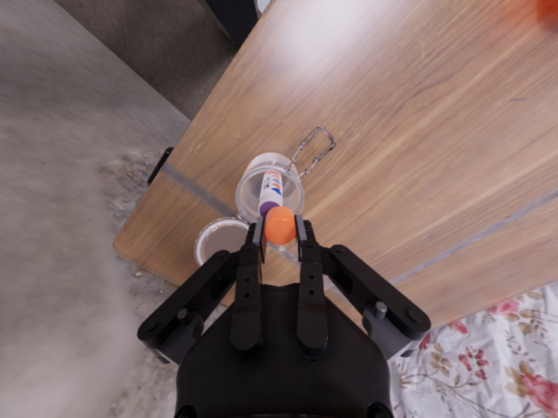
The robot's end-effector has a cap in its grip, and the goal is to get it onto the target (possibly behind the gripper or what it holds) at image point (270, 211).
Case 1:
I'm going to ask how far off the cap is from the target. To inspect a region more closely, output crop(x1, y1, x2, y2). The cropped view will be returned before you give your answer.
crop(230, 170, 330, 270)
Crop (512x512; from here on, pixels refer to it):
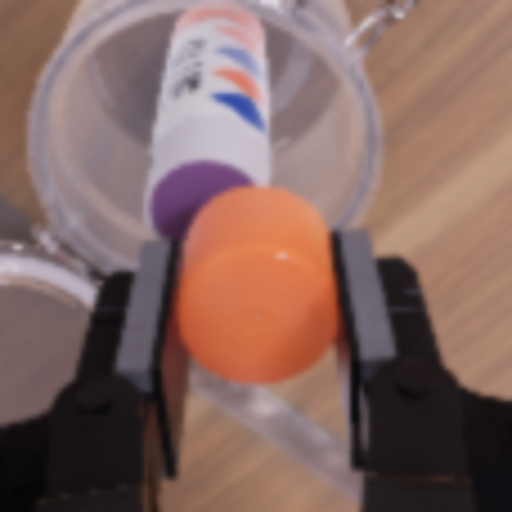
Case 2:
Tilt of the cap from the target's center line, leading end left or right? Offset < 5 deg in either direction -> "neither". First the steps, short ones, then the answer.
Leading end at (258, 251)
20 mm back along its center line: (258, 305)
If it were straight, that would be at (259, 315)
The difference has a component of 2.0 px left
At about 5.96 px/mm, that's 2.0 / 5.96 = 0.3 mm
Its tail end leans asin(0.3 / 20) = 1° that way, so its leading end points right
Final answer: neither
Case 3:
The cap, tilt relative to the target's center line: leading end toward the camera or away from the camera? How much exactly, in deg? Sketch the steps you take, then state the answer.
Leading end at (258, 251)
20 mm back along its center line: (258, 305)
If it were straight, that would be at (259, 315)
The difference has a component of 9.9 px toward the camera
At about 4.77 px/mm, that's 9.9 / 4.77 = 2.1 mm
Its tail end leans asin(2.1 / 20) = 6° that way, so its leading end points away from the camera
Final answer: away, 6 deg
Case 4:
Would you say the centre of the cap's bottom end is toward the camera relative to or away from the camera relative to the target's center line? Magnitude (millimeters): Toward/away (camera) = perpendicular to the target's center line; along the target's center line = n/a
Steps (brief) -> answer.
Leading end at (258, 251), target at (206, 212)
Gap along the axis ≈ 13.9 mm
Pushed straight on, it lands at (257, 213)
Its miss has a component of 0.3 px away from the camera
Scale that way ≈ 4.27 px/mm
Offset = 0.3 / 4.27 = 0.1 mm
Final answer: away, 0.1 mm
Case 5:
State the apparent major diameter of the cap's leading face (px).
146 px
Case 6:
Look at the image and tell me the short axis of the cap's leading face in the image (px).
128 px
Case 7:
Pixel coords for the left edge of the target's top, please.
(143, 210)
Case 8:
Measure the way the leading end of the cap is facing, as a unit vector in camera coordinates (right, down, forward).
[0.01, -0.41, 0.91]
